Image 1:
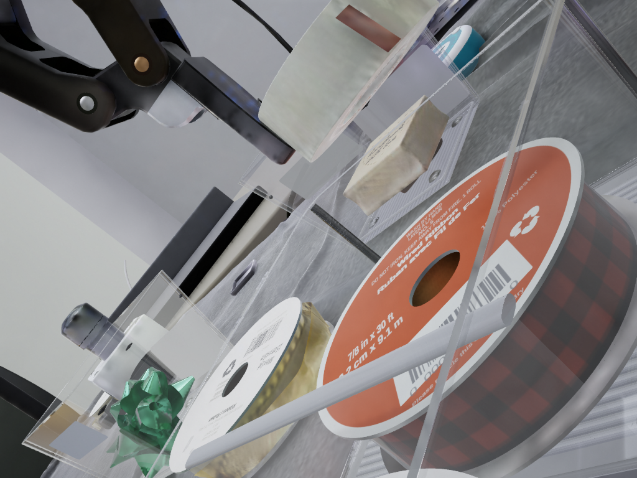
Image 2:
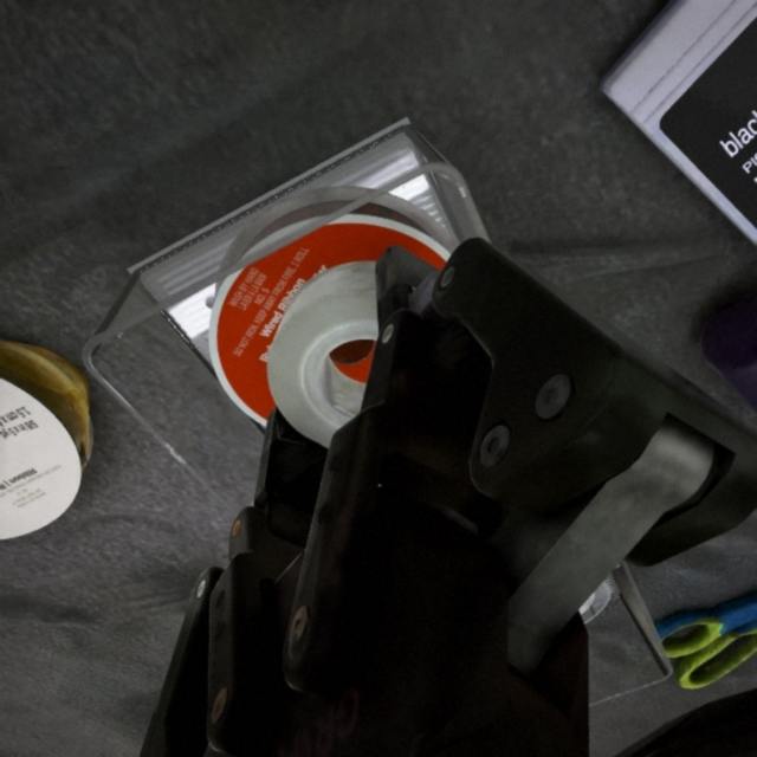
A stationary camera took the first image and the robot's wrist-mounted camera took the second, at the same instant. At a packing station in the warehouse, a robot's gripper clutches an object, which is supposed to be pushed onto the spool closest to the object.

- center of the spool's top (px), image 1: (433, 277)
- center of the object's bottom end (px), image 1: (375, 84)
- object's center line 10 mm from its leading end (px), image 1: (345, 60)
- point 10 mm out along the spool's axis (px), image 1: (406, 254)
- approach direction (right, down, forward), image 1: [0.76, 0.62, 0.20]
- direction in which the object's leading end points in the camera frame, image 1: [0.77, 0.64, 0.02]
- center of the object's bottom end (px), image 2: (378, 347)
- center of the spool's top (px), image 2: (348, 343)
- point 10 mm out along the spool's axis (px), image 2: (350, 359)
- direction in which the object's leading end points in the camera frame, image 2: [0.06, -0.55, 0.83]
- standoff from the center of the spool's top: 45.7 mm
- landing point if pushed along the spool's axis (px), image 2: (363, 272)
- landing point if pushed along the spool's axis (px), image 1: (497, 193)
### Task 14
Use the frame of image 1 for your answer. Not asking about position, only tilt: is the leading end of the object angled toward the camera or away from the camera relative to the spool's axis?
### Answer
toward
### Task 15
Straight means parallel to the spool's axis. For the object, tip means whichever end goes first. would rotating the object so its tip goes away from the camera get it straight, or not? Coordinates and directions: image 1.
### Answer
yes
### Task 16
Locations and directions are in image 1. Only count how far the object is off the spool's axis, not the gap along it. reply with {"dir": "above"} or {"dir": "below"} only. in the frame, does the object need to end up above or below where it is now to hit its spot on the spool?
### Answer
{"dir": "below"}
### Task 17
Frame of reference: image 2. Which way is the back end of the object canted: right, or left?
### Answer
It's canted left.
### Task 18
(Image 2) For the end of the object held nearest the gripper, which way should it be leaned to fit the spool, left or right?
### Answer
right
